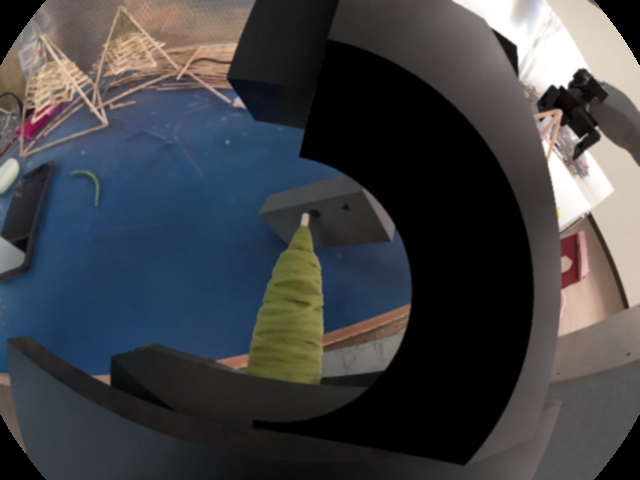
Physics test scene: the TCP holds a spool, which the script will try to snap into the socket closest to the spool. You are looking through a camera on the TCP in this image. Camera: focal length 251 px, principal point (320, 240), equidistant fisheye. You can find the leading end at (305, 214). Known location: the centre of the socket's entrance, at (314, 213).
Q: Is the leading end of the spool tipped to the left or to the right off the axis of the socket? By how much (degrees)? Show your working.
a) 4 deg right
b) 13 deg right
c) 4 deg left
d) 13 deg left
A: Leading end at (305, 214)
50 mm back along its center line: (294, 290)
If it were straight, that would be at (274, 284)
The difference has a component of 20.3 px to the right
At about 1.87 px/mm, that's 20.3 / 1.87 = 10.9 mm
Its back end leans asin(10.9 / 50) = 13° that way, so its leading end points to the left
Answer: d
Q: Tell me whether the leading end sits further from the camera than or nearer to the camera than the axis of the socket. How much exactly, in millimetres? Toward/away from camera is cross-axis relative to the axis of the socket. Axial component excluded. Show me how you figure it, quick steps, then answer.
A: Leading end at (305, 214), socket at (314, 213)
Gap along the axis ≈ 5.3 mm
Pushed straight in, it lands at (308, 208)
Its miss has a component of 2.0 px nearer to the camera
Scale that way ≈ 0.93 px/mm
Offset = 2.0 / 0.93 = 2.2 mm
Answer: 2.2 mm nearer
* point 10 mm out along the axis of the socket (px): (309, 225)
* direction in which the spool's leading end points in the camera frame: [0.09, -0.85, 0.51]
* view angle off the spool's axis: 54 deg
